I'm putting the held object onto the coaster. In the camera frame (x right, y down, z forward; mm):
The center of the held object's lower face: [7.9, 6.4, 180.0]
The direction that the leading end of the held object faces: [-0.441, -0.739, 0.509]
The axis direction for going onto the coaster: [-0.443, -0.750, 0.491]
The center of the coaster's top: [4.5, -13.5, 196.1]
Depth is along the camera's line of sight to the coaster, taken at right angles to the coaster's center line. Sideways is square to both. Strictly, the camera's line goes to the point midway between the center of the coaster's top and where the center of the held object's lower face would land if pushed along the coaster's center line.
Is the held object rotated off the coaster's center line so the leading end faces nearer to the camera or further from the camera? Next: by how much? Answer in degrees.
1° further
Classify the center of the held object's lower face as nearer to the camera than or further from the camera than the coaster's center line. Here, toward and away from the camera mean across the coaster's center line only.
Nearer
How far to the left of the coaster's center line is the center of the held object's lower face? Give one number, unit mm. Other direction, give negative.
7
